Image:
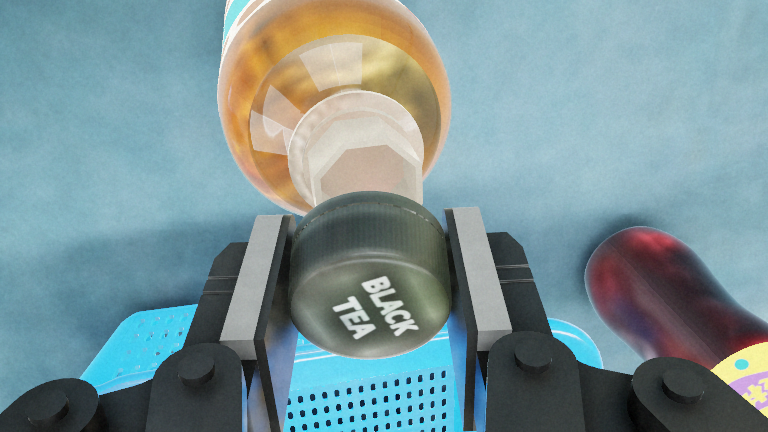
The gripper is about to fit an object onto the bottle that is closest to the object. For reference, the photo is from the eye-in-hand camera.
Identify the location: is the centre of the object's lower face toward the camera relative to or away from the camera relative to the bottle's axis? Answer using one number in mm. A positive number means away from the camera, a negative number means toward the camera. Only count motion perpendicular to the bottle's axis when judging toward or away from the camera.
4.1

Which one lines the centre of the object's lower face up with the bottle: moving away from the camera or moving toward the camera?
Toward

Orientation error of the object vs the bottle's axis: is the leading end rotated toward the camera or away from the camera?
Toward

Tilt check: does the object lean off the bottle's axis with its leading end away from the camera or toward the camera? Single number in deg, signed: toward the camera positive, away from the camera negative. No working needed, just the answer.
10

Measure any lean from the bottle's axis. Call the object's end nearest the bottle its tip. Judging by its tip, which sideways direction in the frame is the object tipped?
Right

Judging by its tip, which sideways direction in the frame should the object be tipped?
Left

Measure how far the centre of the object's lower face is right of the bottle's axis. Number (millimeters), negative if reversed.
-4.1

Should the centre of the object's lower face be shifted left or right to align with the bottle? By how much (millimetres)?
4.1 mm right

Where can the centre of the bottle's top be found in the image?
(369, 190)

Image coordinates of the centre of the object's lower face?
(369, 249)

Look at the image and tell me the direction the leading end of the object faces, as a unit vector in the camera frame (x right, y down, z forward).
[-0.03, -0.67, 0.75]

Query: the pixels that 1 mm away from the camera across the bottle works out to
4.2

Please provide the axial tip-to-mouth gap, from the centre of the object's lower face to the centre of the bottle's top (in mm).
15.0

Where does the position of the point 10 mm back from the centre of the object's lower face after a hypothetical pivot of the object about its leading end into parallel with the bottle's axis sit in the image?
(378, 277)

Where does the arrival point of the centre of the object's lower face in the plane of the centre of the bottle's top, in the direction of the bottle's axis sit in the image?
(357, 213)

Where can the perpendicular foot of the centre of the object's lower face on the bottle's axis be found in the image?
(383, 224)
